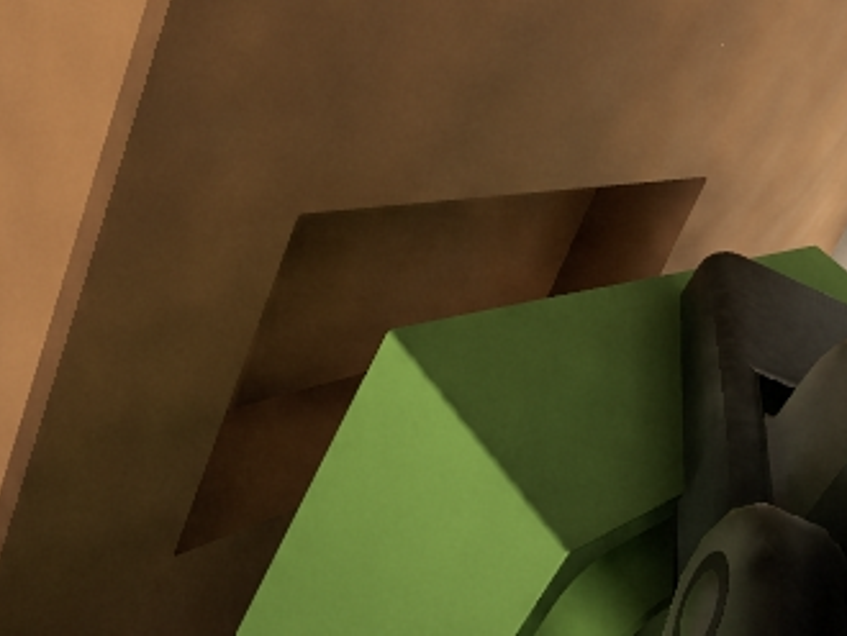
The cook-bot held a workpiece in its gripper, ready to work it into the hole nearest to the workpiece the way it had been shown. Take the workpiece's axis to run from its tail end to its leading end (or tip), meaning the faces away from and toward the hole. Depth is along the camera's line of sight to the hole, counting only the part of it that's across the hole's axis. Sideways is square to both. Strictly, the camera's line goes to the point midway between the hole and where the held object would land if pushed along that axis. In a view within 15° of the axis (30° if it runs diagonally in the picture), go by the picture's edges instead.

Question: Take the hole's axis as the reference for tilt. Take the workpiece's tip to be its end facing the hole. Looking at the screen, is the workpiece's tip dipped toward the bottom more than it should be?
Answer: No

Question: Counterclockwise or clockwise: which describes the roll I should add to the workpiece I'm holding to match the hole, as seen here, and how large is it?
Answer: Clockwise, 2°.

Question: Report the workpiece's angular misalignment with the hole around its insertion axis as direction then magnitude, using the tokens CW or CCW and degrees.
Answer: CCW 2

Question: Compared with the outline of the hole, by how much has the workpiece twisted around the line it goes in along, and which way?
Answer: Anticlockwise, 2°.

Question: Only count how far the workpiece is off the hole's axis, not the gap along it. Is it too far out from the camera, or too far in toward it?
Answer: Too far in toward the camera, 2.4 mm.
